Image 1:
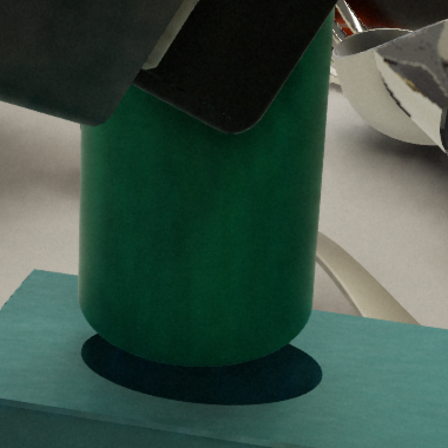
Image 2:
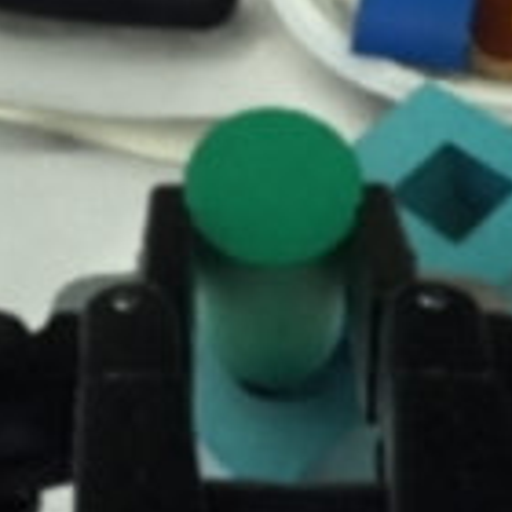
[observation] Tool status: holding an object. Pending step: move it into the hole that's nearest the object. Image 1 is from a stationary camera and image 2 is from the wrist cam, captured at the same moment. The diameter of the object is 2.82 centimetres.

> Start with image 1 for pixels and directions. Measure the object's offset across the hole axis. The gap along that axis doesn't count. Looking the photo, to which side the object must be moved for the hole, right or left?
Right
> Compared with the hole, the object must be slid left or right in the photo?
Right
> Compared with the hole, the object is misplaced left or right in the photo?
Left
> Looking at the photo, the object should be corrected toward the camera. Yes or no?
Yes
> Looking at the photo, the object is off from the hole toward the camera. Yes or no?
No
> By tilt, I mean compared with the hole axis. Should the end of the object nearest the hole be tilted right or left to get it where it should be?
left
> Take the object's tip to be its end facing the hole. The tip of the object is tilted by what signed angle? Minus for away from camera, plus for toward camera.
-16°
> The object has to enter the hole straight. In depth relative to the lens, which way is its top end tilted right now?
Toward the lens
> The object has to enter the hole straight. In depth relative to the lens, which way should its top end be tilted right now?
Away from the lens
